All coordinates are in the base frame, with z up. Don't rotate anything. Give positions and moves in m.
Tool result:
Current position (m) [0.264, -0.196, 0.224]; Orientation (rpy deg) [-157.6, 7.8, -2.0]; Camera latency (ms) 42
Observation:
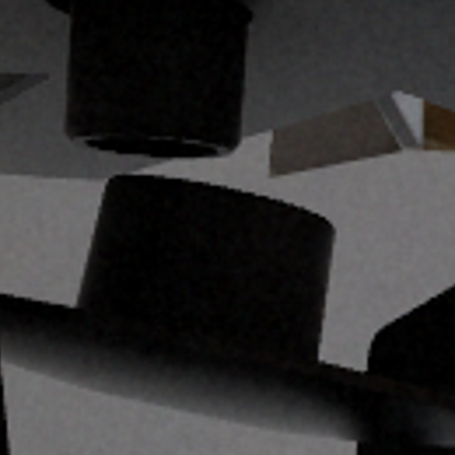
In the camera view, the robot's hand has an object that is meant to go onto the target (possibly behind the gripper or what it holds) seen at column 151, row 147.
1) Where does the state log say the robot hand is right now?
[0.264, -0.196, 0.224]
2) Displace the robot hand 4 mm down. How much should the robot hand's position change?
[0.000, 0.000, -0.004]
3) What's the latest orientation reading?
[-157.6, 7.8, -2.0]
